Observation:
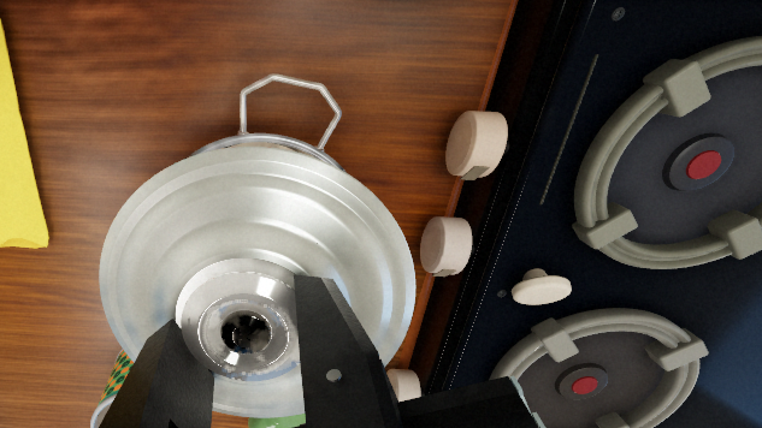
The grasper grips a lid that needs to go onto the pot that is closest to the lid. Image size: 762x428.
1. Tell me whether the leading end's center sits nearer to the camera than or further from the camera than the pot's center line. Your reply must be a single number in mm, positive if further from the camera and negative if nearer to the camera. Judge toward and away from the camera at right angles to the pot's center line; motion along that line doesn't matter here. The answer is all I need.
-14.8
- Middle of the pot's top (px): [255, 248]
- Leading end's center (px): [250, 302]
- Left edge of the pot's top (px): [145, 248]
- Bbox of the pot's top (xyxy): [146, 133, 369, 338]
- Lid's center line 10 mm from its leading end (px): [247, 321]
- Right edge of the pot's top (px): [369, 248]
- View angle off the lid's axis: 32 degrees
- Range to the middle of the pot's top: 20.0 cm
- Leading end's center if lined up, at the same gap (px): [255, 342]
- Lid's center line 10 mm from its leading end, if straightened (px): [249, 321]
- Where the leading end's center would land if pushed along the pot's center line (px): [251, 217]
